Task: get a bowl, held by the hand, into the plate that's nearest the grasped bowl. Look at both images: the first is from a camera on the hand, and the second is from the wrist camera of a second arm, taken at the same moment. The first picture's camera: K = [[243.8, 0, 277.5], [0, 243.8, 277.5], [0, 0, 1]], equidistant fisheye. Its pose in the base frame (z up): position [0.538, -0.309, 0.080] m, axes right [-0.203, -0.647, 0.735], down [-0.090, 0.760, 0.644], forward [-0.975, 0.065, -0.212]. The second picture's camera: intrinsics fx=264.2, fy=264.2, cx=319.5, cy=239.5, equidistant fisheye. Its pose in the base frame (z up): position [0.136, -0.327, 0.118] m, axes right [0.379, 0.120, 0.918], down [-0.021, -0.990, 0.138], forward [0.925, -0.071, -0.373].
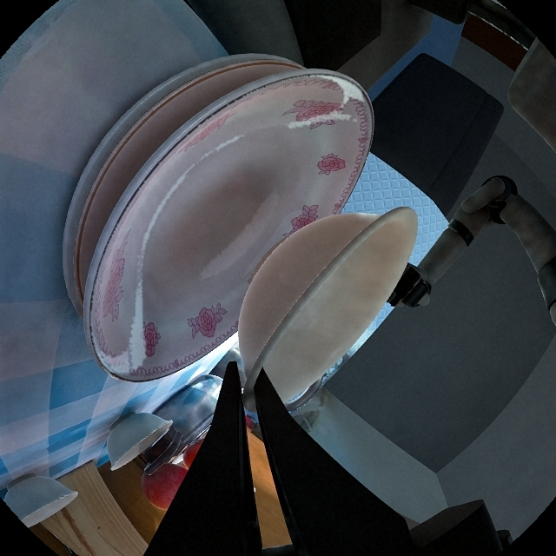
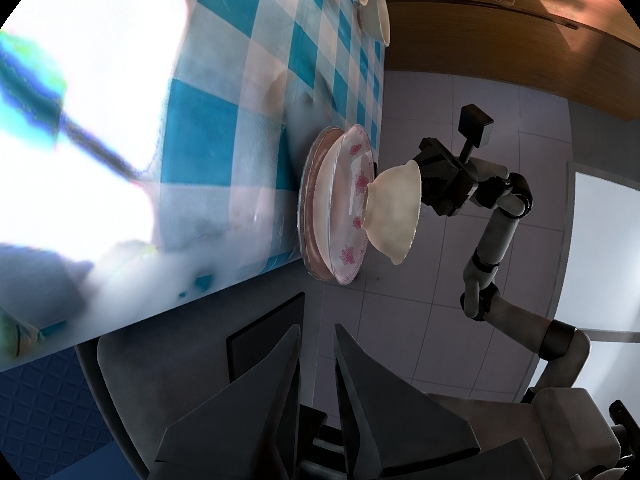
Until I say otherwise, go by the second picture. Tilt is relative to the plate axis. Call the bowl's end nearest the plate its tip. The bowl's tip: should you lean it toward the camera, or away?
away
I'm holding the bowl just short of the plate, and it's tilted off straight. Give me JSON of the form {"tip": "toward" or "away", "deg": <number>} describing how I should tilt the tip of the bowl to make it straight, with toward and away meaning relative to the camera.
{"tip": "away", "deg": 19}
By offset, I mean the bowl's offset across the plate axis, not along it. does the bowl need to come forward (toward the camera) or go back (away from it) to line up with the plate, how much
back, 9.7 mm
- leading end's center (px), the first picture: (285,272)
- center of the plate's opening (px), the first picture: (264,259)
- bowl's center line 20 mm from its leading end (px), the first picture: (312,295)
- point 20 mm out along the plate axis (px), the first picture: (294,285)
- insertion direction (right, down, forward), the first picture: [-0.73, -0.64, 0.21]
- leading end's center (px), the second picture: (364,205)
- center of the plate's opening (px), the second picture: (357,204)
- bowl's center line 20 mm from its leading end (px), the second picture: (382,208)
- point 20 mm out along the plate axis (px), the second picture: (375,206)
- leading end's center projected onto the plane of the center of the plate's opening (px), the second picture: (355,204)
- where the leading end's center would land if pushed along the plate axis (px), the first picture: (271,260)
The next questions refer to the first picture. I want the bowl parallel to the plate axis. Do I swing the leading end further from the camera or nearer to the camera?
nearer
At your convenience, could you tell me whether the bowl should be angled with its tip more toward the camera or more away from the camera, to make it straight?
Toward
